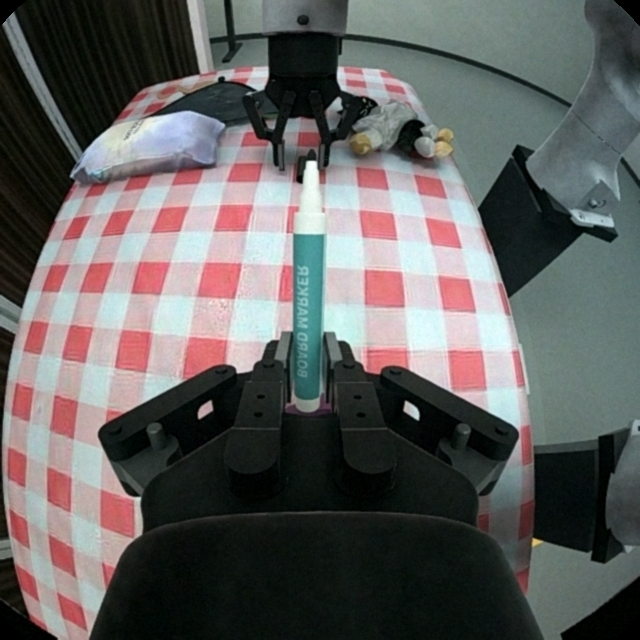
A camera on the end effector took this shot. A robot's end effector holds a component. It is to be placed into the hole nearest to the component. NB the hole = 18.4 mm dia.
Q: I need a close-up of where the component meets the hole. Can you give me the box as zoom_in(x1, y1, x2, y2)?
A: zoom_in(230, 320, 390, 480)
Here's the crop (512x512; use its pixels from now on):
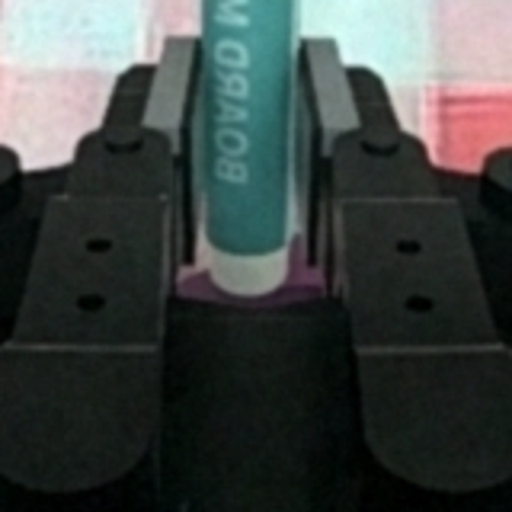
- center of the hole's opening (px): (302, 305)
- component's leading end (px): (248, 275)
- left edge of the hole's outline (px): (251, 304)
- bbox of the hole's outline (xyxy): [251, 284, 353, 327]
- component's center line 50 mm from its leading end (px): (250, 20)
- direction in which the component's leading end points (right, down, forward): [-0.03, 0.94, 0.35]
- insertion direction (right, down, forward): [-0.02, 0.99, 0.13]
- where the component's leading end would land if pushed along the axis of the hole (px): (248, 299)
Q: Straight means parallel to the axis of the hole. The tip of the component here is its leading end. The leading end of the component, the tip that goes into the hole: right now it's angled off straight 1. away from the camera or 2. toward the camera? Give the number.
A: 1
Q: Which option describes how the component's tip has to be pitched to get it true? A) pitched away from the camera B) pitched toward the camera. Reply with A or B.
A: B
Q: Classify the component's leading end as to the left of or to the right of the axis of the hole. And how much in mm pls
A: left, 10 mm
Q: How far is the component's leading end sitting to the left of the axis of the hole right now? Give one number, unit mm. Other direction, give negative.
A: 10
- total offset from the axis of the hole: 10 mm
